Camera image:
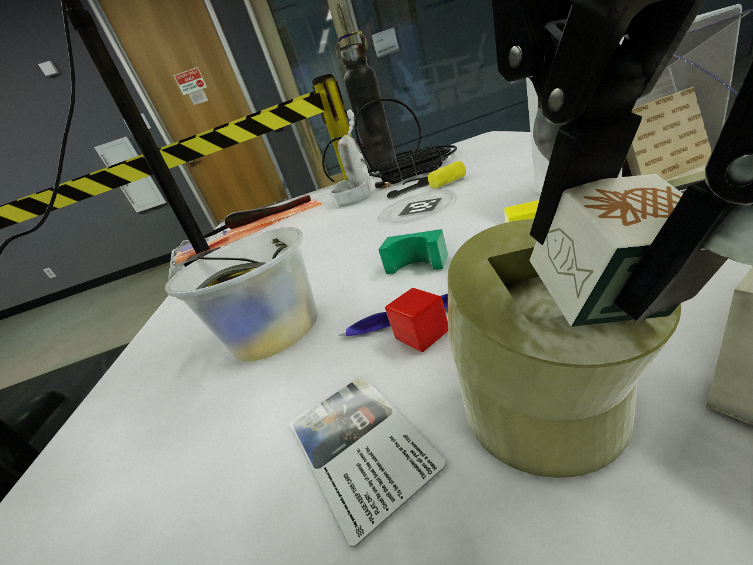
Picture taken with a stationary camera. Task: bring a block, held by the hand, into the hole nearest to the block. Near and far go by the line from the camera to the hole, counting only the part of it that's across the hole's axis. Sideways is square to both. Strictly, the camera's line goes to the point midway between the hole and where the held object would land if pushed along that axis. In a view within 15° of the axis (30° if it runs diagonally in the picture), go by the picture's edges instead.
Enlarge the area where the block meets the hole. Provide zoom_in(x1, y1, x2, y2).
zoom_in(283, 95, 753, 565)
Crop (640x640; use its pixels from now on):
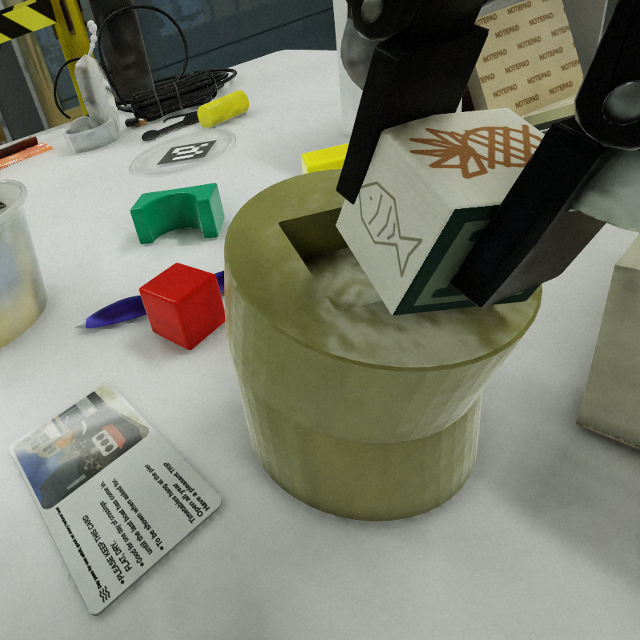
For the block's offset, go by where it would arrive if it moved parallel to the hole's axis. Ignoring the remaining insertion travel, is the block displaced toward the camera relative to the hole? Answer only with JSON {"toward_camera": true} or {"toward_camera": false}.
{"toward_camera": true}
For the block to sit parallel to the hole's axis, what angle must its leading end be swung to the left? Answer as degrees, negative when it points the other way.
-5
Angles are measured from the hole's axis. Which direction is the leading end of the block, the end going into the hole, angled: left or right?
left
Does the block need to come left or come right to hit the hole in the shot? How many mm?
Left, 12.6 mm
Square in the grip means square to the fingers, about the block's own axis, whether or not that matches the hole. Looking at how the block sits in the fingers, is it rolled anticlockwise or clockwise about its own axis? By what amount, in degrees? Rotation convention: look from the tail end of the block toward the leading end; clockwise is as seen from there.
Clockwise, 15°
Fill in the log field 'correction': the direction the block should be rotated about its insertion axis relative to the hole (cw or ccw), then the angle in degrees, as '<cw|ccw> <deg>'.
ccw 5
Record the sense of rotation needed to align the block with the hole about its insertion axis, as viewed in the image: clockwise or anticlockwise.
anticlockwise
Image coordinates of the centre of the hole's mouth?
(366, 247)
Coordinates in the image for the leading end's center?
(421, 260)
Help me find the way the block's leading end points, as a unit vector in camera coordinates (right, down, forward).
[0.06, 0.70, 0.71]
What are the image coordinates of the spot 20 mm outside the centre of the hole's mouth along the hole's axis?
(383, 188)
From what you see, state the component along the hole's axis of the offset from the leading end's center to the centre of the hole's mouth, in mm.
6.5 mm
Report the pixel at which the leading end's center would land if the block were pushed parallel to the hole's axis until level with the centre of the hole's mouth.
(414, 279)
